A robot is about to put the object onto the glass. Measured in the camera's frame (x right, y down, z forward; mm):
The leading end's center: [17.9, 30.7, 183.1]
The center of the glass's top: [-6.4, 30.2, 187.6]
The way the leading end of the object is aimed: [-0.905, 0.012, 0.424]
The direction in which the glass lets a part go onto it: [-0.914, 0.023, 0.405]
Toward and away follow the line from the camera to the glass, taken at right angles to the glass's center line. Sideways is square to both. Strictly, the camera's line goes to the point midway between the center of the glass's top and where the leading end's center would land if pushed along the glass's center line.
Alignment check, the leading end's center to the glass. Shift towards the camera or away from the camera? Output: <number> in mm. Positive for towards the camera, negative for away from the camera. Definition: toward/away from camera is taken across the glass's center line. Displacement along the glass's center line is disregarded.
+6
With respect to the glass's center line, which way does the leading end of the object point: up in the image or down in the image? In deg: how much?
up, 1 deg
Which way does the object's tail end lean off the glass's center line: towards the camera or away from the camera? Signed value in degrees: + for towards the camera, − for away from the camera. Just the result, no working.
+1
